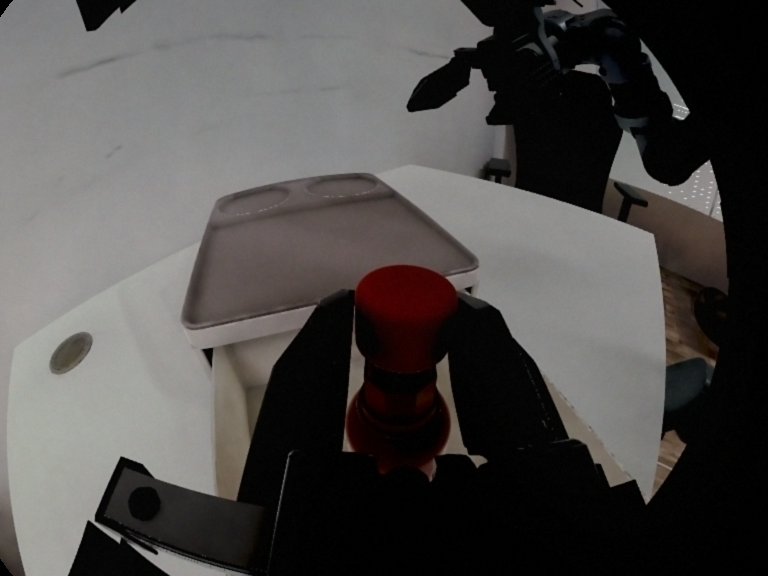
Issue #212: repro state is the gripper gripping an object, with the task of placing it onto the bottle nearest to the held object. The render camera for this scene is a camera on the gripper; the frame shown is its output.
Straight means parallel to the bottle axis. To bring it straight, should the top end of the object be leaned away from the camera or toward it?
Lean it 2 degrees toward the camera.
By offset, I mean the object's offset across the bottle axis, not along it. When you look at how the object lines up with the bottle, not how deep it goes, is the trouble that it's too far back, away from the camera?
Yes
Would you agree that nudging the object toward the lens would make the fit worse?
No
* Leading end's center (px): (402, 339)
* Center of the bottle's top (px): (400, 365)
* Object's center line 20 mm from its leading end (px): (407, 287)
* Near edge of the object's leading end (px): (401, 373)
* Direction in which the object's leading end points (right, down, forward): [-0.04, 0.84, 0.54]
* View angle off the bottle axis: 41°
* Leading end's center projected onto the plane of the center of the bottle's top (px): (401, 353)
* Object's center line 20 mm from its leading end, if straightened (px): (404, 288)
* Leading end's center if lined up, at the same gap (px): (401, 351)
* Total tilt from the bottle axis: 4°
